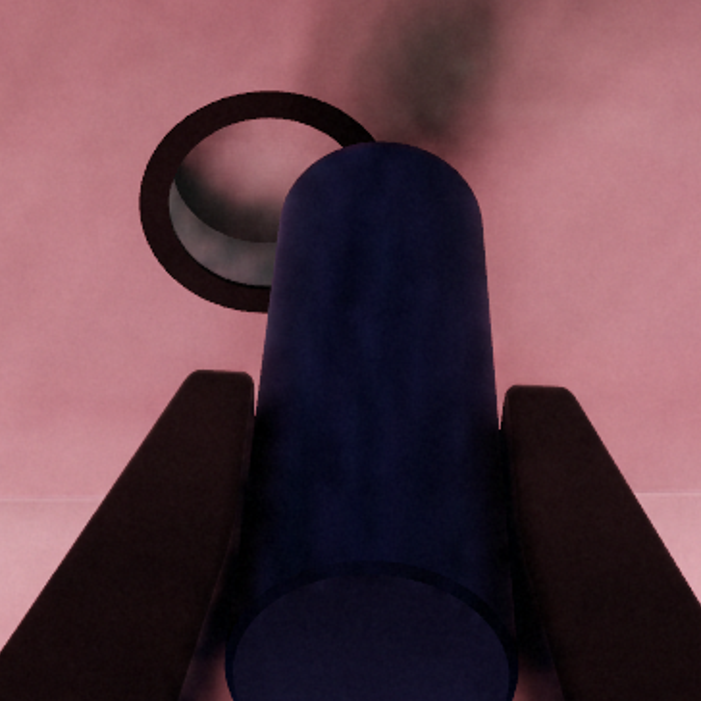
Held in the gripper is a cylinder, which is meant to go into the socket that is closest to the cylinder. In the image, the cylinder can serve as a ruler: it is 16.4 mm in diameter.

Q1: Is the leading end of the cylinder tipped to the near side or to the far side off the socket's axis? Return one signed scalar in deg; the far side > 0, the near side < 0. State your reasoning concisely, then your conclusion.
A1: If it were straight, the cylinder would be seen about 31° from end-on
It's seen about 31° from end-on
Its back end leans 31 - 31 = 0°
So: 0
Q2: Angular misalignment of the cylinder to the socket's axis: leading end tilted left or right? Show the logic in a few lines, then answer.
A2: Leading end at (380, 228)
30 mm back along its center line: (375, 463)
If it were straight, that would be at (416, 464)
The difference has a component of 40.5 px left
At about 15.3 px/mm, that's 40.5 / 15.3 = 2.6 mm
Its back end leans asin(2.6 / 30) = 5° that way, so its leading end points right
So: Right
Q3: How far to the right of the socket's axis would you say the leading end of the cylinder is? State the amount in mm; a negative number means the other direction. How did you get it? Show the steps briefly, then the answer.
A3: Leading end at (380, 228), socket at (268, 206)
Gap along the axis ≈ 9.5 mm
Pushed straight in, it lands at (372, 171)
Its miss has a component of 106.8 px right
Scale that way ≈ 11.62 px/mm
Offset = 106.8 / 11.62 = 9.2 mm
So: +9.2
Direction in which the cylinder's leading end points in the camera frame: [0.04, -0.50, 0.86]
